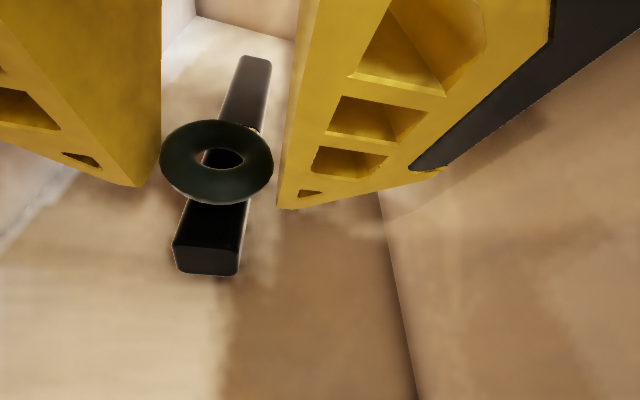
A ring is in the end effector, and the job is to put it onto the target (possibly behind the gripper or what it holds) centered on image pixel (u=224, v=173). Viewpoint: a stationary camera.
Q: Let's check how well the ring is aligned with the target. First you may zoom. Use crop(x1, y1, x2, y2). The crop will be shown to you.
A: crop(20, 10, 330, 320)
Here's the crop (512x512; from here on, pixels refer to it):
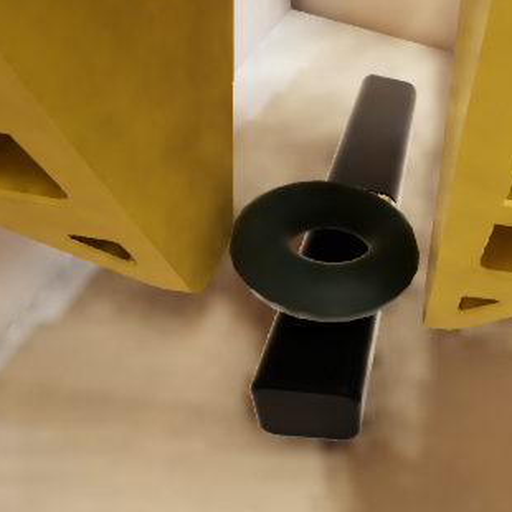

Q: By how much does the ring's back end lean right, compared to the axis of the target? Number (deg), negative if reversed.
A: 0

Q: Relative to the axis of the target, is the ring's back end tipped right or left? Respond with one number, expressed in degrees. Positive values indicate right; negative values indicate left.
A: 0

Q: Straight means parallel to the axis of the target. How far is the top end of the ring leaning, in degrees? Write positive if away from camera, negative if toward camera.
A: +2°

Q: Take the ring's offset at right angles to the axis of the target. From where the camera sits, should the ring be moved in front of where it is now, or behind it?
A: behind

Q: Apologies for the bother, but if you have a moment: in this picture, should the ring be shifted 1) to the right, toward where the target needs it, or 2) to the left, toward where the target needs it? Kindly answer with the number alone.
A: 1

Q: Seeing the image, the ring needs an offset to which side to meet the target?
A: The right

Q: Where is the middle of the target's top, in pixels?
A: (337, 270)

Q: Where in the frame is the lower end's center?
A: (330, 262)

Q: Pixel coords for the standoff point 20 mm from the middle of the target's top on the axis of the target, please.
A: (336, 162)

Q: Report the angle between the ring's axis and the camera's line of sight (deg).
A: 48 deg

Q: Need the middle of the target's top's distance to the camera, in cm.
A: 8.4 cm

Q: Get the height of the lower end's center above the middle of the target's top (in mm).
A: 4.6 mm

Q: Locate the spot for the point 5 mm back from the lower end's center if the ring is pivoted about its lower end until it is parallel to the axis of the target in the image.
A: (329, 237)

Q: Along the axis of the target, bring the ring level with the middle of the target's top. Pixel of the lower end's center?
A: (330, 283)
